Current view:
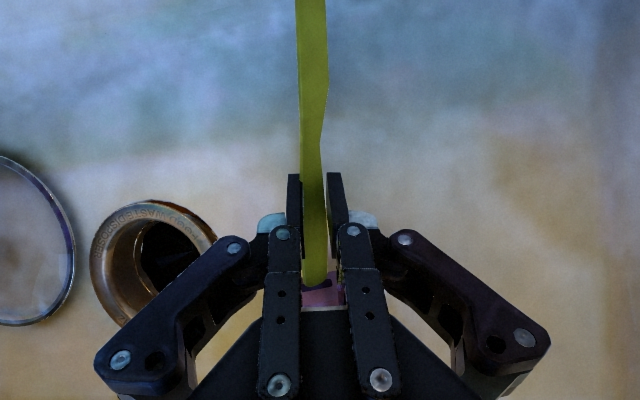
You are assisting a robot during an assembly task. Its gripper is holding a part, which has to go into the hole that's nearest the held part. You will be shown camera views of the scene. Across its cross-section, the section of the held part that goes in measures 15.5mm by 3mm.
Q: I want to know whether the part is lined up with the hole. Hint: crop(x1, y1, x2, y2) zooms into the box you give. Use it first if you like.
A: crop(250, 200, 360, 310)
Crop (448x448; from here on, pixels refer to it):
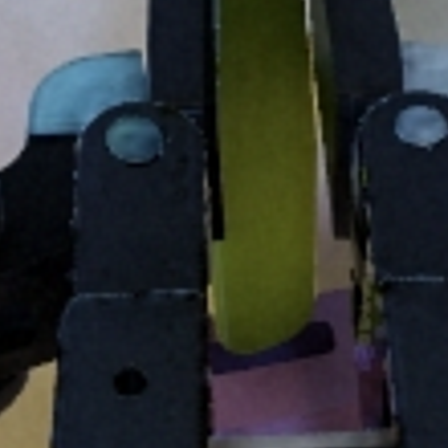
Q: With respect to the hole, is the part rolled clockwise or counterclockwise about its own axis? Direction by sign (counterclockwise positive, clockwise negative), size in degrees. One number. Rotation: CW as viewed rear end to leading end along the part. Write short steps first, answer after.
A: Across its leading end, its midline runs from (228, 357) to (303, 330)
Matched to the hole, that would run from (224, 348) to (308, 339)
So it's rolled about 20° counterclockwise
Answer: +20
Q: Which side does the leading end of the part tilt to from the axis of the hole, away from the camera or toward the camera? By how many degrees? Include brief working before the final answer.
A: If it were straight, the part would be seen about 47° from end-on
It's seen about 51° from end-on
Its rear end leans 51 - 47 = 4° away from the camera, so its leading end points toward the camera
Answer: toward, 4 degrees
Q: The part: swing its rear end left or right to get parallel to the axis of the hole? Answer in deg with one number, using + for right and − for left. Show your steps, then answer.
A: Leading end at (266, 344)
30 mm back along its center line: (260, 153)
If it were straight, that would be at (239, 164)
The difference has a component of 23.1 px right
At about 8.02 px/mm, that's 23.1 / 8.02 = 2.9 mm
Its rear end leans asin(2.9 / 30) = 6° that way, so its leading end points left
Answer: -6
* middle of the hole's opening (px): (265, 348)
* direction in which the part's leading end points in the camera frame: [0.02, 0.90, 0.43]
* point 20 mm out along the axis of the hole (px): (247, 232)
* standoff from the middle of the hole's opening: 0.9 mm
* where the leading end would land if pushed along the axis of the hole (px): (267, 348)
